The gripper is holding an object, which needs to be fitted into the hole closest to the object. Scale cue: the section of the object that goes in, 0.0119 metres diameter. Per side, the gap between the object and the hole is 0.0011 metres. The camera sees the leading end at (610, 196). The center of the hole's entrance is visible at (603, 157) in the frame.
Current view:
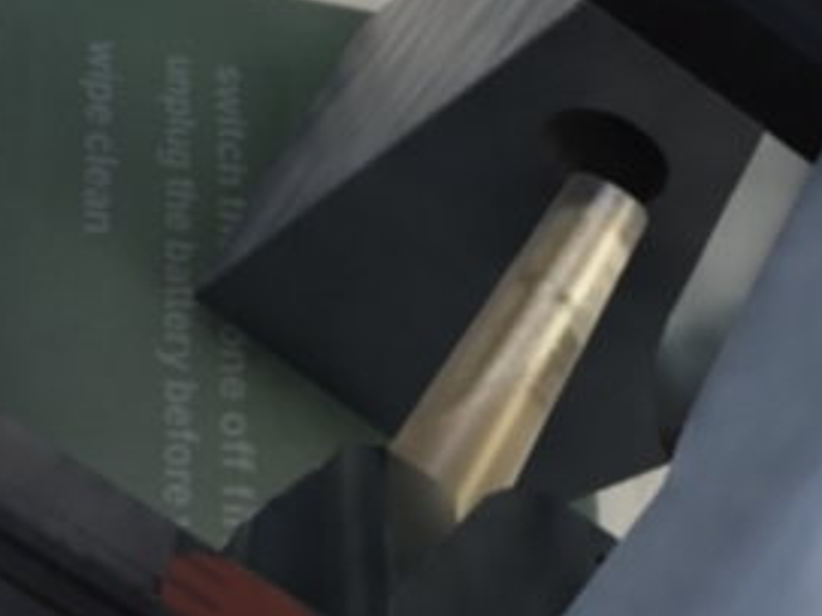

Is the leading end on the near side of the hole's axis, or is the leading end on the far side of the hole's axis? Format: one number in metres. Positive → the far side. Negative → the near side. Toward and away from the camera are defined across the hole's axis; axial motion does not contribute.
0.0021
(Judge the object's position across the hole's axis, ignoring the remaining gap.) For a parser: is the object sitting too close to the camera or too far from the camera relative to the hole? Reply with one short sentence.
It is too far from the camera.
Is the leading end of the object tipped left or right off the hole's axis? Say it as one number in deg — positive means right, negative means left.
5
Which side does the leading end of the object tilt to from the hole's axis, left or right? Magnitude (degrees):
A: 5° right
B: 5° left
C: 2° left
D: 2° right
A
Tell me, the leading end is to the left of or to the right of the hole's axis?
right
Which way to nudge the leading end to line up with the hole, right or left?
left
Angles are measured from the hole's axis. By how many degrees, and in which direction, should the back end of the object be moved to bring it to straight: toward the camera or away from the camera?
20°, toward the camera
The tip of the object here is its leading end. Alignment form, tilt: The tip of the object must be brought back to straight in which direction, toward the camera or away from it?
The tip must be brought back 20° away from the camera.
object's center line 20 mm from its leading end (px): (512, 363)
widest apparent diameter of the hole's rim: 138 px
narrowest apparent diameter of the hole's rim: 84 px
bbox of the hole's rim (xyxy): [539, 108, 668, 204]
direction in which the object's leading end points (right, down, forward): [0.49, -0.81, 0.31]
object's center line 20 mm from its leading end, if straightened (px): (539, 348)
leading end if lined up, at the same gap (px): (595, 175)
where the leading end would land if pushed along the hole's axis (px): (618, 178)
